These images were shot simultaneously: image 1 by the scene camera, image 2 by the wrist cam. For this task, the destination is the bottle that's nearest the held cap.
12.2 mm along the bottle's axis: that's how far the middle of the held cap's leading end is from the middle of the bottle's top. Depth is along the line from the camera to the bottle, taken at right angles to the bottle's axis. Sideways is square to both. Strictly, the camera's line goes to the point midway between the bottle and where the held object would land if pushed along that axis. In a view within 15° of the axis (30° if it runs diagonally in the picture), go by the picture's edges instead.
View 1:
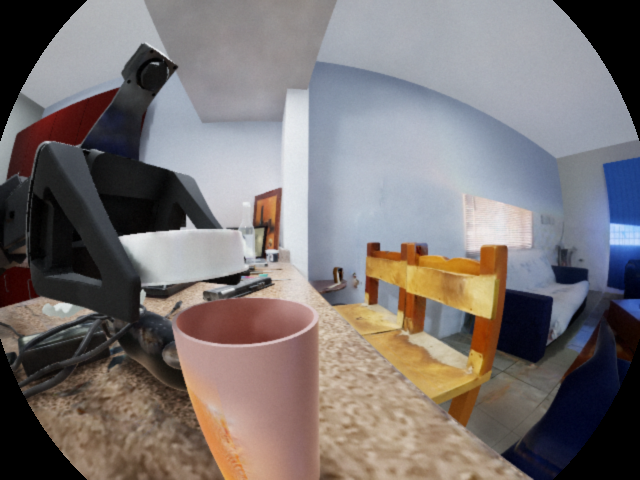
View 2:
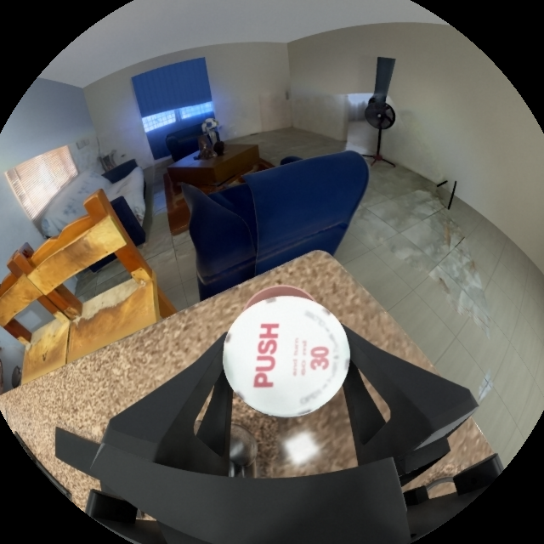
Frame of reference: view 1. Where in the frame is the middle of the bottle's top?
[244, 314]

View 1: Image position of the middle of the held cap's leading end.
[177, 274]

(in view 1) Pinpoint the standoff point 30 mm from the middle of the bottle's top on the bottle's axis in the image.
[240, 224]

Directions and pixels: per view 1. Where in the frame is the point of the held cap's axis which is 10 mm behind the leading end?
[174, 248]

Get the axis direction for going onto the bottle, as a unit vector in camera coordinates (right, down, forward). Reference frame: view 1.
[0.01, 1.00, 0.00]

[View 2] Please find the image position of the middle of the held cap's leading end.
[286, 358]

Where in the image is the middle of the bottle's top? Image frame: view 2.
[281, 316]

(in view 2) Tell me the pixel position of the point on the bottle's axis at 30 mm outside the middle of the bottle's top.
[277, 287]

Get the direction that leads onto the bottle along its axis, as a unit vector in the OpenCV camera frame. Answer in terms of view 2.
[0.09, 0.66, 0.75]

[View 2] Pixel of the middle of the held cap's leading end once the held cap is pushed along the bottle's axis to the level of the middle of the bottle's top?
[286, 365]

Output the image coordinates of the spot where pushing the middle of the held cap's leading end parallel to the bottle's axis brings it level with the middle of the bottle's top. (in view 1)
[179, 304]

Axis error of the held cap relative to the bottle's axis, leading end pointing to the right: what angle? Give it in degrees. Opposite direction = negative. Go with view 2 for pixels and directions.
-0.5

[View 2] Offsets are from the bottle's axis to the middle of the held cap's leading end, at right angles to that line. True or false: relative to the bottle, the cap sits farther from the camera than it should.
False

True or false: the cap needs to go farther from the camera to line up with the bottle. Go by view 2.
True

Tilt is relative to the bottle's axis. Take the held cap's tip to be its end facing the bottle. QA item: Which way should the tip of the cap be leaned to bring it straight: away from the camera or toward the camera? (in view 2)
The tip should be leaned 4.2° toward the camera.

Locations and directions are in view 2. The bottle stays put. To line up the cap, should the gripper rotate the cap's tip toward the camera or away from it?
Rotate the tip 4.2° toward the camera.
